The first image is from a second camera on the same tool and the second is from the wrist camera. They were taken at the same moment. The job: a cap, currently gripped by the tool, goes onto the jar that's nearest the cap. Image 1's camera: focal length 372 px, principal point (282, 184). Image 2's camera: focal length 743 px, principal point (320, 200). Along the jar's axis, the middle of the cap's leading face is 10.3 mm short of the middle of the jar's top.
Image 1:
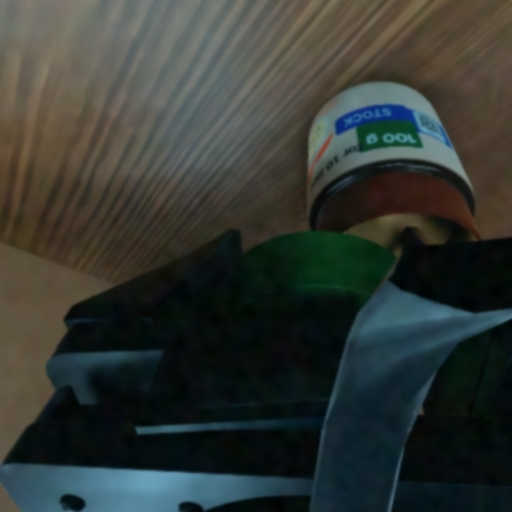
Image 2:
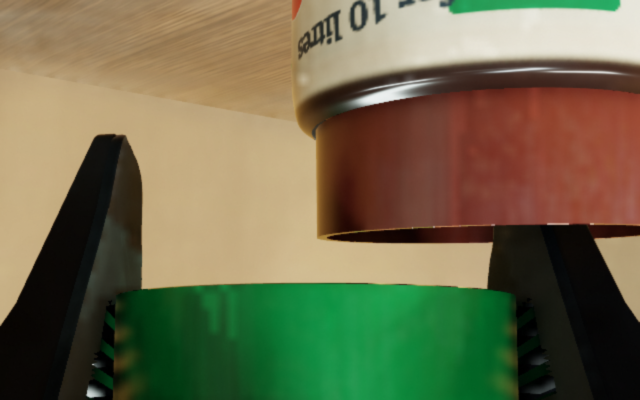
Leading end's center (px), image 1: (318, 295)
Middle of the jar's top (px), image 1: (398, 264)
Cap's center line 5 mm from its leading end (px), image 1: (318, 307)
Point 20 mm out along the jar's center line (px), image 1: (408, 314)
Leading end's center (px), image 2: (316, 298)
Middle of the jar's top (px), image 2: (489, 235)
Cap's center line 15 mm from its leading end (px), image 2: (316, 387)
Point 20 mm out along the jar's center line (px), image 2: (494, 355)
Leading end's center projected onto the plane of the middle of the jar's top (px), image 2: (315, 238)
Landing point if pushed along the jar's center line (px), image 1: (318, 271)
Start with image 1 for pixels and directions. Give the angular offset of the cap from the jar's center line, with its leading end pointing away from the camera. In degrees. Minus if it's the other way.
5
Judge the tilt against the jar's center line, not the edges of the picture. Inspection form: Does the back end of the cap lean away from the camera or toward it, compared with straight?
The back end leans 5° toward the camera.
